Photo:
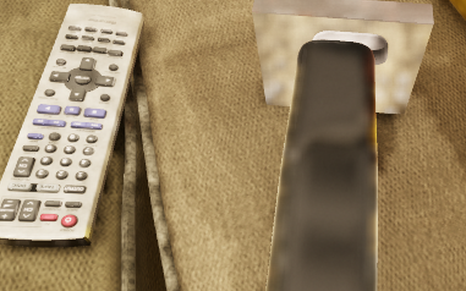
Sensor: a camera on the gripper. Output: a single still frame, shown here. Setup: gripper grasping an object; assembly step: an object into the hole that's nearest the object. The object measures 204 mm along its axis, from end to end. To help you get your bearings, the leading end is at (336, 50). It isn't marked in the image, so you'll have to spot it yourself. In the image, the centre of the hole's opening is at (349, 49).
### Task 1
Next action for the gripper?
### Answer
Swing the object's rear end 4° nearer to the camera, pivoting on its leading end. Shift the object 7.0 mm to the right and 3.2 mm further from the camera. Then push it straight in.
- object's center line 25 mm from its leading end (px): (334, 87)
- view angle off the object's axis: 45°
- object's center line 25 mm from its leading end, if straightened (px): (334, 84)
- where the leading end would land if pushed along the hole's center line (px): (337, 44)
